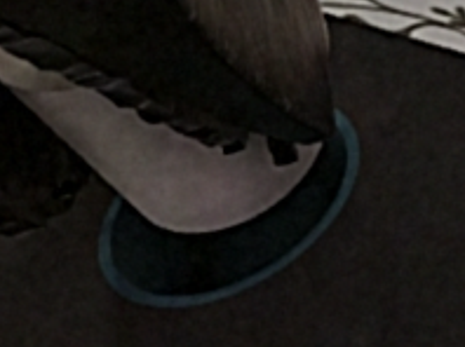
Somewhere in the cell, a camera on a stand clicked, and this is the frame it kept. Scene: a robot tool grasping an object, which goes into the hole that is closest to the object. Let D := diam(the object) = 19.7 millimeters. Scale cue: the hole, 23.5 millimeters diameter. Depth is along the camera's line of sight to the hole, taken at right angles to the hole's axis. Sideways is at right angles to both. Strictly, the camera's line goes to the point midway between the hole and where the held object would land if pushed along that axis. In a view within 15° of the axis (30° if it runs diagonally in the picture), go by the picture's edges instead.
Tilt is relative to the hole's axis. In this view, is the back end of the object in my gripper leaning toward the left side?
Yes

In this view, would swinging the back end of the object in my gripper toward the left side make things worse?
Yes

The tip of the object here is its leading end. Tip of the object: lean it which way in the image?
Left

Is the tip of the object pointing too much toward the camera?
No

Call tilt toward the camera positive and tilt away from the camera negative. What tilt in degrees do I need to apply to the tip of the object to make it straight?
+7°

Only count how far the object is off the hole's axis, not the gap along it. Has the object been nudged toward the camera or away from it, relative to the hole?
Away from it

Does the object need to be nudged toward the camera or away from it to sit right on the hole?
Toward it

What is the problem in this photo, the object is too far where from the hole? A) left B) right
B

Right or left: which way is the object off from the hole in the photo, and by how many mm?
Right, 2.7 mm
